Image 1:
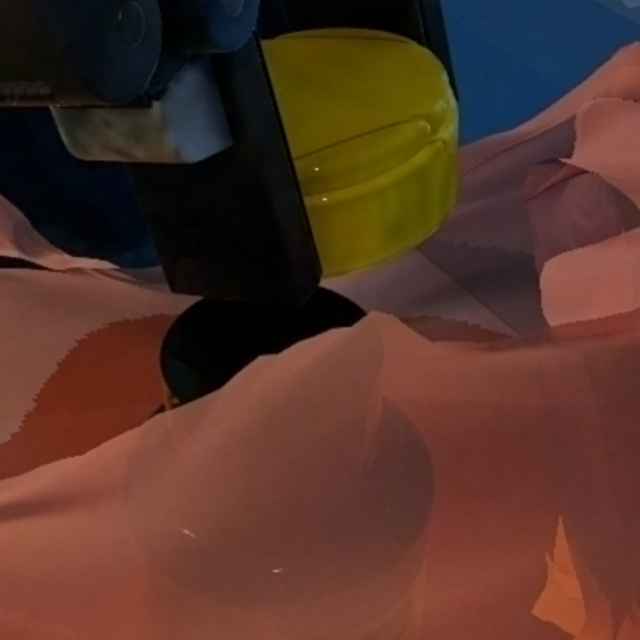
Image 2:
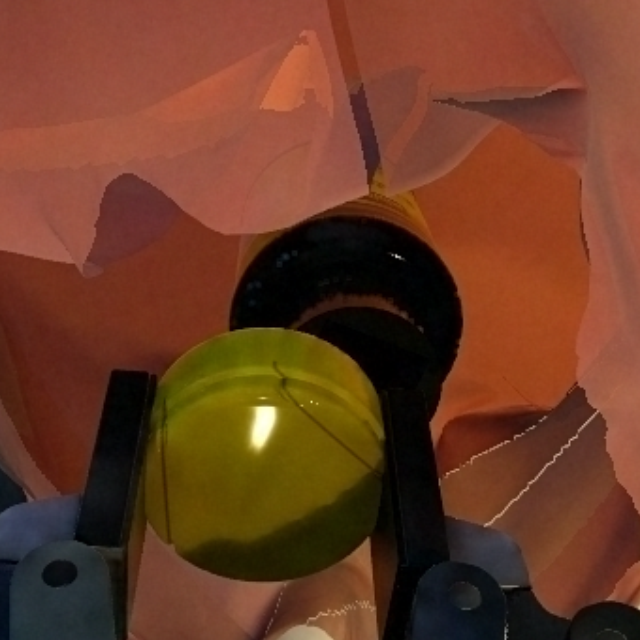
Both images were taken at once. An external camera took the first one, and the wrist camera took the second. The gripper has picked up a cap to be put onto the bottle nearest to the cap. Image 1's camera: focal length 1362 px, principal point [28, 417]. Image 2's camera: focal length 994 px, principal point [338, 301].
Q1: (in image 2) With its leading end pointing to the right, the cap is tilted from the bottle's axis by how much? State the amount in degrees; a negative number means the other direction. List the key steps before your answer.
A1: Leading end at [266, 428]
10 mm back along its center line: [264, 465]
If it were straight, that would be at [265, 458]
The difference has a component of 1.5 px to the left
At about 6.23 px/mm, that's 1.5 / 6.23 = 0.2 mm
Its tail end leans asin(0.2 / 10) = 1° that way, so its leading end points to the right
Answer: 1

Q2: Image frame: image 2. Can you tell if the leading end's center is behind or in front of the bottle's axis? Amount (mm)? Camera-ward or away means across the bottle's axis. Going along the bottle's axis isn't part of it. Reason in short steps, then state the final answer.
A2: Image 2: leading end at [266, 428], bottle at [355, 387]
Image 1: leading end at [315, 197], bottle at [270, 351]
Let g be the gap along the axis, d the offset away from image 2's camera, and s the offset to the right in image 2
s ≈ -16.3 mm
In image 2 it looks 4.6 mm out along the axis: 0.45 g + 0.89 d + 0.09 s = 4.6
In image 1 it looks 22.1 mm out along the axis: 0.73 g + 0.24 d - 0.64 s = 22.1
Solving: g = 16.5 mm, d = -1.5 mm
Answer: 1.5 mm in front

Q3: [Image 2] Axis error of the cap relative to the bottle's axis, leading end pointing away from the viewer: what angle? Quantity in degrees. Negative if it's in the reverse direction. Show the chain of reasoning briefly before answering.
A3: If it were straight, the cap would be seen about 29° from end-on
It's seen about 36° from end-on
Its tail end leans 36 - 29 = 7° away from the viewer, so its leading end points toward the viewer
Answer: -7

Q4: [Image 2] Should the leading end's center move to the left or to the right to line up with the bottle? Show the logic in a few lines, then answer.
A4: Leading end at [266, 428], bottle at [355, 387]
Gap along the axis ≈ 16.5 mm
Pushed straight on, it lands at [267, 385]
Its miss has a component of 87.6 px to the left
Scale that way ≈ 5.38 px/mm
Offset = 87.6 / 5.38 = 16.3 mm
Answer: right

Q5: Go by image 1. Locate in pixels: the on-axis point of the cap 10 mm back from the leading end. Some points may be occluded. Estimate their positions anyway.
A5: [306, 138]

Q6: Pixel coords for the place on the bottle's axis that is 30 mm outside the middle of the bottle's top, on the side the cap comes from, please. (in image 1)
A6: [263, 186]

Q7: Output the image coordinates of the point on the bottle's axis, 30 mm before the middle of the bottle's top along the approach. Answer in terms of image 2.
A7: [368, 471]

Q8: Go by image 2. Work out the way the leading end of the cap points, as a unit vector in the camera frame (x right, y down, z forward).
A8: [-0.04, -0.48, 0.88]

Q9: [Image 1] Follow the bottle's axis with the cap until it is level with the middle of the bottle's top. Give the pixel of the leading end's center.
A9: [315, 284]

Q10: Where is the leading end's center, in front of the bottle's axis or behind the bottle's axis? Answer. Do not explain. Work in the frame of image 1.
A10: behind

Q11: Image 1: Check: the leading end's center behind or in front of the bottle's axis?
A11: behind
